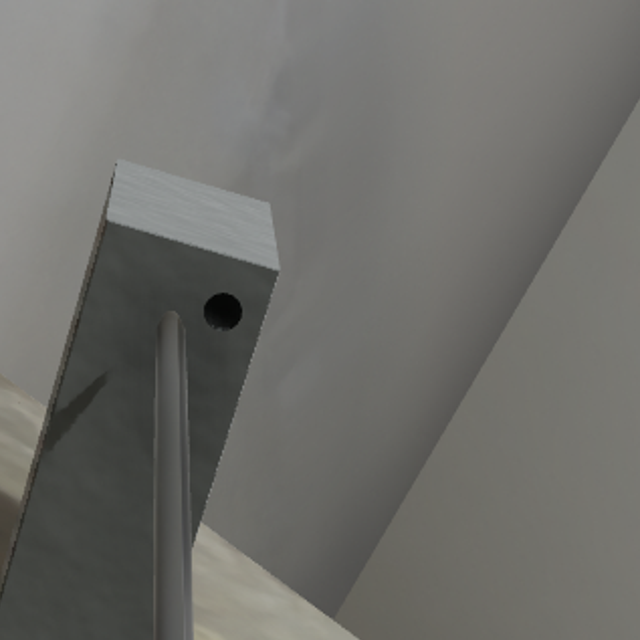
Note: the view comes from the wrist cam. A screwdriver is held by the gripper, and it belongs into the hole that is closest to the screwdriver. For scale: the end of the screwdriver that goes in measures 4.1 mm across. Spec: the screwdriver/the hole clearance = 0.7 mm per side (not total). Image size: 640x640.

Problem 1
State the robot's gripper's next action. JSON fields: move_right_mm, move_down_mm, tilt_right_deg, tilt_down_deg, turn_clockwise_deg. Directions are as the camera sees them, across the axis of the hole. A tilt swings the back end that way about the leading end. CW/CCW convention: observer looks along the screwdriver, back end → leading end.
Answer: {"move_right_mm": 7.3, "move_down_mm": 0.5, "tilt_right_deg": -1, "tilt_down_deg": -8, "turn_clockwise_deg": 0}
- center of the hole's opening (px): (222, 312)
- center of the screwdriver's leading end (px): (170, 314)
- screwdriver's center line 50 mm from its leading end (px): (171, 471)
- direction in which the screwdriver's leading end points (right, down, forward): [-0.01, -0.49, 0.87]
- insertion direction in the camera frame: [0.00, -0.36, 0.93]
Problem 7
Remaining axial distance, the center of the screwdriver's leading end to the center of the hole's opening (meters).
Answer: Hard to tell from nearly end-on: about 0.000 to 0.024 m. A side view would settle it.
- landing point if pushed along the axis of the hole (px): (170, 308)
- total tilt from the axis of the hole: 8°
